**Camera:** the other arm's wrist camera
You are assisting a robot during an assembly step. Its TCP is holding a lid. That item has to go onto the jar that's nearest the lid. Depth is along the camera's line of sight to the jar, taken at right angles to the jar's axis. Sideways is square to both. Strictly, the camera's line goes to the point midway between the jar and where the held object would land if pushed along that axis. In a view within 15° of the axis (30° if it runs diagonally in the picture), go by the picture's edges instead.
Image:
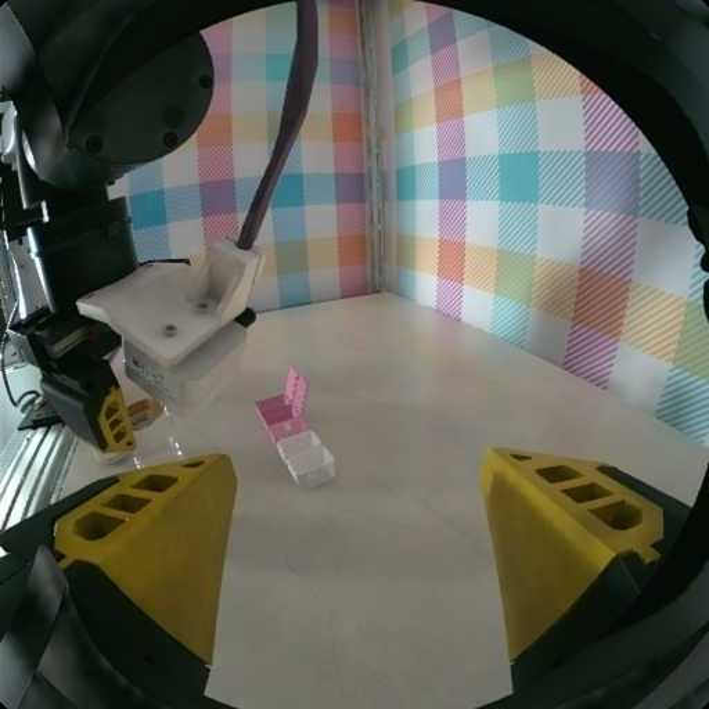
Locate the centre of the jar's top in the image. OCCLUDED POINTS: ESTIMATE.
(154, 448)

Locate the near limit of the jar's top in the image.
(159, 460)

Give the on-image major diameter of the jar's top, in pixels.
44

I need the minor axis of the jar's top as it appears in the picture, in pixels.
25

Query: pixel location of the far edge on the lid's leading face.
(143, 415)

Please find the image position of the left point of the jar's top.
(133, 456)

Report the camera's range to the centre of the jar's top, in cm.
26.0 cm

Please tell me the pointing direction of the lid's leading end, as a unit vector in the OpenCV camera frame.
[0.03, 0.86, 0.51]

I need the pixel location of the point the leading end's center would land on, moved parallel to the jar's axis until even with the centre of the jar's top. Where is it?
(156, 447)

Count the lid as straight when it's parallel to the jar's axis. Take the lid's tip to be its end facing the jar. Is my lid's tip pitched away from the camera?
Yes.
